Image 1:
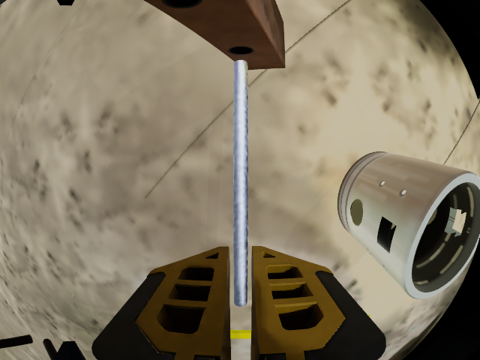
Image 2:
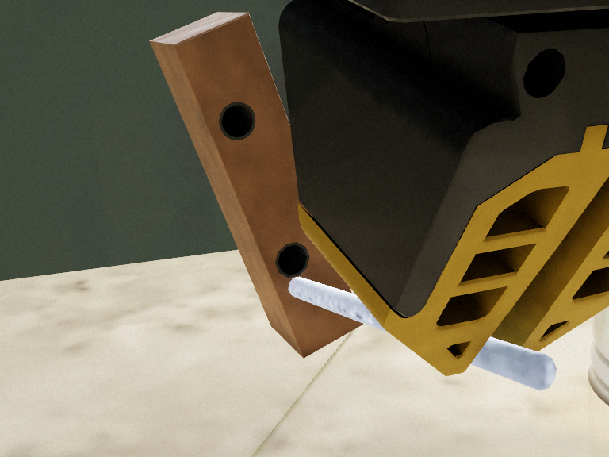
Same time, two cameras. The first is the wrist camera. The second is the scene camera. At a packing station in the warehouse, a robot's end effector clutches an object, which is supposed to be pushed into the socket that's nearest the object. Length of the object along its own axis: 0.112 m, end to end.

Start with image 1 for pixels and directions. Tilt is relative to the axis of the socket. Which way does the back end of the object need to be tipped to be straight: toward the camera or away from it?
The back end needs to be tipped away from the camera.
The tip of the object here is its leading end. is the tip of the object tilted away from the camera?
yes
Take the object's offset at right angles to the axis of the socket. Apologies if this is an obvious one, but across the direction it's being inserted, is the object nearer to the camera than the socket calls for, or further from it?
further
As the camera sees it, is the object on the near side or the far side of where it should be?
the far side
